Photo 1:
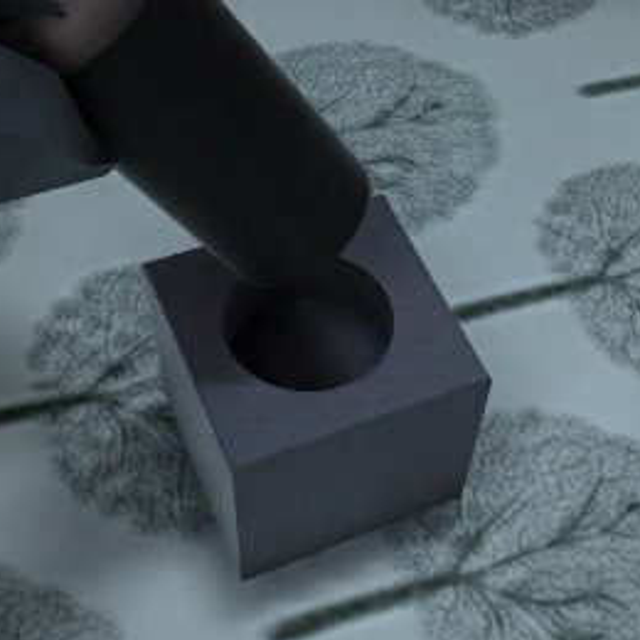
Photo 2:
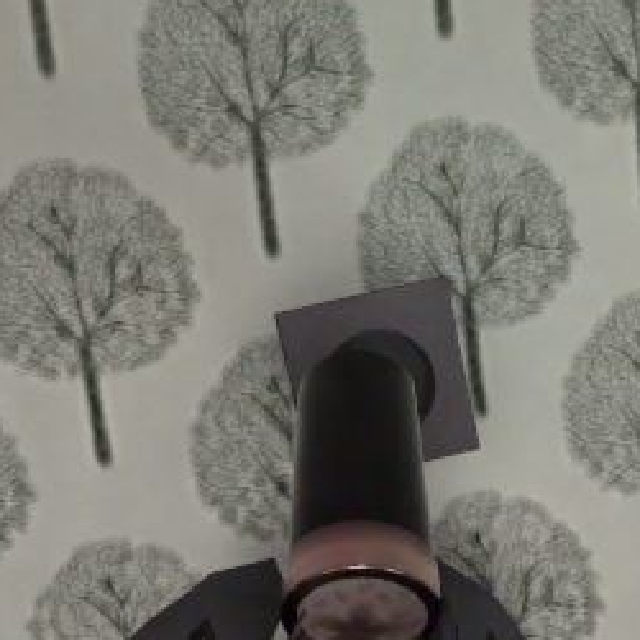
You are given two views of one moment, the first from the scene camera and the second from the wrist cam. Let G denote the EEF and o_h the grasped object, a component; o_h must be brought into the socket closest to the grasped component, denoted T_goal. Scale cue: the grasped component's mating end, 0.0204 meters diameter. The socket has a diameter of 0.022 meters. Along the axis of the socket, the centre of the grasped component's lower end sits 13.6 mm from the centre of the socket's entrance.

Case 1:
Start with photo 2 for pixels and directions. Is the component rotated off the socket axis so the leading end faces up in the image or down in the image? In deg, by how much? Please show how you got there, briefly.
Leading end at [356, 396]
30 mm back along its center line: [359, 526]
If it were straight, that would be at [380, 419]
The difference has a component of 113.5 px down in the image
At about 6.94 px/mm, that's 113.5 / 6.94 = 16.4 mm
Its tail end leans asin(16.4 / 30) = 33° that way, so its leading end points up in the image
=> 33 degrees up
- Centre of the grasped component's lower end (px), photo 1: [297, 215]
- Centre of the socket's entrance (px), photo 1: [308, 318]
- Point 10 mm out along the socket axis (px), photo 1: [309, 270]
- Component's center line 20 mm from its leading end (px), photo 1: [195, 114]
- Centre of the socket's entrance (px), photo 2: [379, 386]
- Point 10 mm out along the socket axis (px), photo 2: [386, 391]
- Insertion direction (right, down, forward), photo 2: [-0.07, -0.11, 0.99]
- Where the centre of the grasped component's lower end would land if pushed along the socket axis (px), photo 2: [348, 389]
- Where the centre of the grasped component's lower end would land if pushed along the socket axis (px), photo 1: [297, 283]

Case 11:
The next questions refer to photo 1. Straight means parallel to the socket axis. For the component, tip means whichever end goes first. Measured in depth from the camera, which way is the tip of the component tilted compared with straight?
Away from the camera
